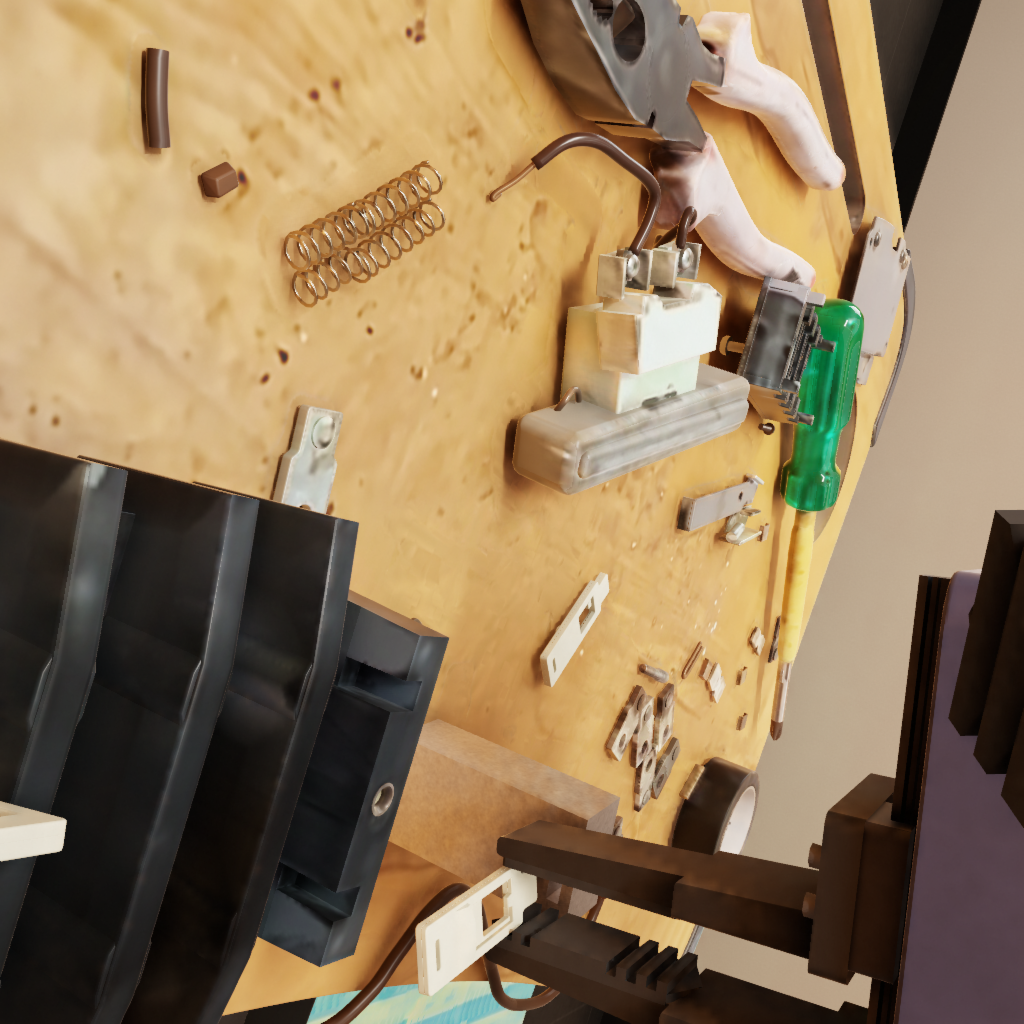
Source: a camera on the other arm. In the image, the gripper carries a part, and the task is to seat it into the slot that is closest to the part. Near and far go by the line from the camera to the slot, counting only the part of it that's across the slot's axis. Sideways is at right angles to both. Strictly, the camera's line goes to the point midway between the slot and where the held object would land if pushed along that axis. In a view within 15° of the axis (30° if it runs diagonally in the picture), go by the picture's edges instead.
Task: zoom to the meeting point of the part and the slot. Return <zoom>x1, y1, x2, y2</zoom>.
<zoom>370, 790, 600, 1020</zoom>
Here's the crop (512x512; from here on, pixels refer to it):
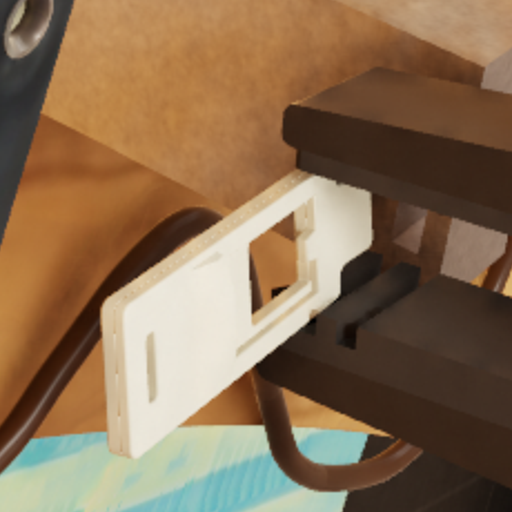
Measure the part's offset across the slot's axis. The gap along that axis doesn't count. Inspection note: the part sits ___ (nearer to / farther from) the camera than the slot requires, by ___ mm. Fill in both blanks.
Nearer to, 1.9 mm
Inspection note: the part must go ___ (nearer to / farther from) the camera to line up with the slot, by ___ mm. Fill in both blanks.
Farther from, 1.9 mm
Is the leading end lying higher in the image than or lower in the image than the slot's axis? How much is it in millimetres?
Higher, 1.9 mm
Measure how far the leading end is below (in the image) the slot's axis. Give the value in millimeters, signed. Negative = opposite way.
-1.9
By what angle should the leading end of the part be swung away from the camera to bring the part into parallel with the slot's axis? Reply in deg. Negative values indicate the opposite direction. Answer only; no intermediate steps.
-1
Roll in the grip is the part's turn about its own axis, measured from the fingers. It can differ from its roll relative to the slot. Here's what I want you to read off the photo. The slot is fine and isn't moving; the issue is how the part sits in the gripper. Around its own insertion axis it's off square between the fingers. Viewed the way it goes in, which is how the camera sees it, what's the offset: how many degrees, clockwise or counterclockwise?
7 degrees counterclockwise
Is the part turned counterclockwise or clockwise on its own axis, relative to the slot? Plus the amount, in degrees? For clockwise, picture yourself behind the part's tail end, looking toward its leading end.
Counterclockwise, 16°
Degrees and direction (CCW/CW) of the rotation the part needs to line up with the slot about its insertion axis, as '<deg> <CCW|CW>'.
16 CW
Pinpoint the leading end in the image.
[360, 201]
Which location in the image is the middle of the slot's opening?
[417, 186]
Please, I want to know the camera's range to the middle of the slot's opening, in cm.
24.2 cm
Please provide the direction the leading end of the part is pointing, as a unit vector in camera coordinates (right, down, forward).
[0.50, -0.06, 0.86]
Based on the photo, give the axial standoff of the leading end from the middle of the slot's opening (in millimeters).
11.3 mm
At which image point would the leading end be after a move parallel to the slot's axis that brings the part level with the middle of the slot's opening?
[418, 159]
